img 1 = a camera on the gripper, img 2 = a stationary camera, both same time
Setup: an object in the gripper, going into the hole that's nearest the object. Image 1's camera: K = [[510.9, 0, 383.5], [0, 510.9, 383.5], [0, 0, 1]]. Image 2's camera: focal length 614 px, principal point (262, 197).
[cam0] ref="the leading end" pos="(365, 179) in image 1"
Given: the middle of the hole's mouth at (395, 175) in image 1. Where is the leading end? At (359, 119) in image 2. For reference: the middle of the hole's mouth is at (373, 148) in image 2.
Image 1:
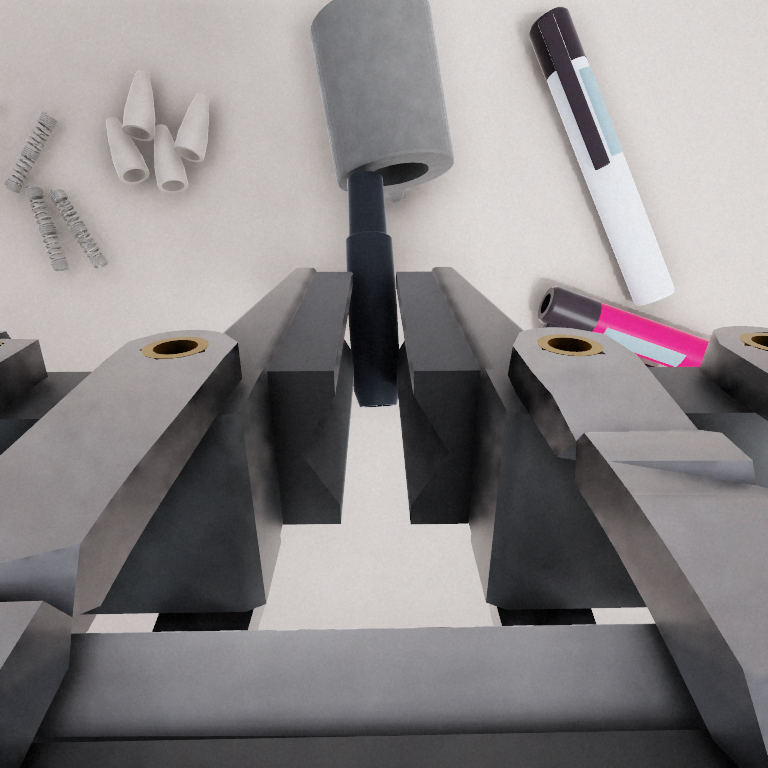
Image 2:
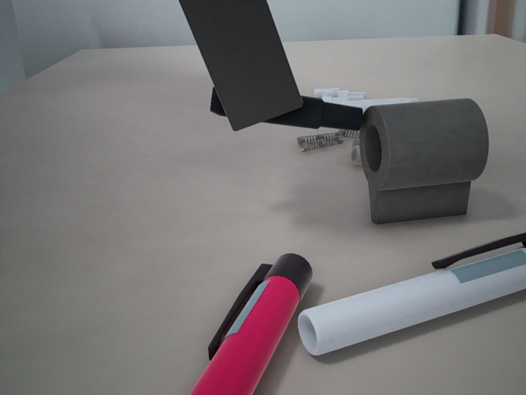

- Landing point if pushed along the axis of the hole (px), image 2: (365, 118)

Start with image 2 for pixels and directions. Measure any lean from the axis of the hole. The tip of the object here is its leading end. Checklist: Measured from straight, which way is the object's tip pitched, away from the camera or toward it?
The tip is pitched 3.5° toward the camera.
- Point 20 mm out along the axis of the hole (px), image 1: (410, 259)
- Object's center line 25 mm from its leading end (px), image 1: (371, 289)

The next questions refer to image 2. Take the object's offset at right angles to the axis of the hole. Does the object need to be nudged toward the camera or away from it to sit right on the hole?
Toward it

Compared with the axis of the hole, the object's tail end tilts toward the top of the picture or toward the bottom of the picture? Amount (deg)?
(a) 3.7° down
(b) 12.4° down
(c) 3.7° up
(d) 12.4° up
d

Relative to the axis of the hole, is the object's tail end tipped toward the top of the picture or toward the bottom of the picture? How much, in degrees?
12.4° up
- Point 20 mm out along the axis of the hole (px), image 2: (314, 153)

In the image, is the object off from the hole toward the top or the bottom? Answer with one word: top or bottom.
top

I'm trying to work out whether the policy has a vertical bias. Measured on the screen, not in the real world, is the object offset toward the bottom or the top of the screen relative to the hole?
Top
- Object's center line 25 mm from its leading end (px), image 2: (287, 109)
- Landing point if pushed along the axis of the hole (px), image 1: (363, 169)

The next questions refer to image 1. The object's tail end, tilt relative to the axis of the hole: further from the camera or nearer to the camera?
Nearer

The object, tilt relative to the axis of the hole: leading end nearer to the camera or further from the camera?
Further
